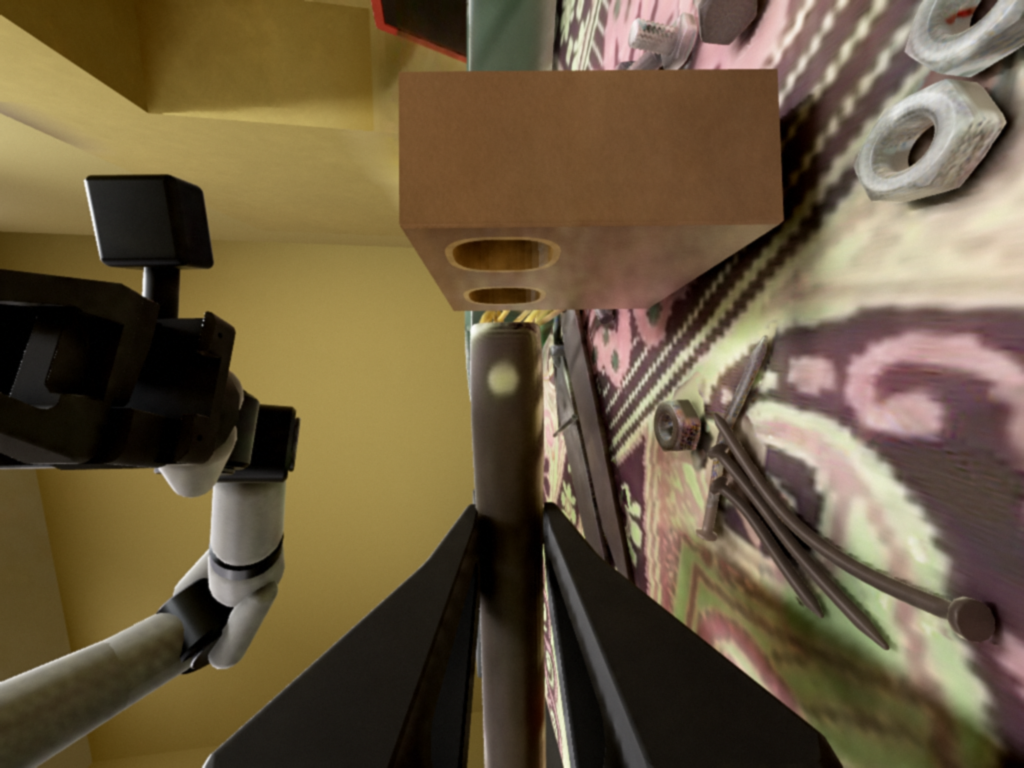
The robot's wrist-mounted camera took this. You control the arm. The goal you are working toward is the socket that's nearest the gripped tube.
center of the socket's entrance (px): [504, 296]
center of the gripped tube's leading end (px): [505, 323]
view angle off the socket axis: 75°
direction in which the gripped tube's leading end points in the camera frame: [-0.02, -1.00, -0.08]
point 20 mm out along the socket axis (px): [505, 366]
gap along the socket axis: 9.3 mm
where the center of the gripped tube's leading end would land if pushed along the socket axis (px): [504, 288]
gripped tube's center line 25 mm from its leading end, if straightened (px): [506, 418]

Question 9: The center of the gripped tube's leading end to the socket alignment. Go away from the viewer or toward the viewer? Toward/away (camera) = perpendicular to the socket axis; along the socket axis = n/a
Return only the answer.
away

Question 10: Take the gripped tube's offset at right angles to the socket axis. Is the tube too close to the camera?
Yes.

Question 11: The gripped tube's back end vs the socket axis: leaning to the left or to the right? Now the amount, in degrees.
1° right

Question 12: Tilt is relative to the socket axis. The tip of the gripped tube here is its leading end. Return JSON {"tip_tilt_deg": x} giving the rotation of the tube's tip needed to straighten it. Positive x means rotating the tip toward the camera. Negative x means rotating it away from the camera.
{"tip_tilt_deg": -7}
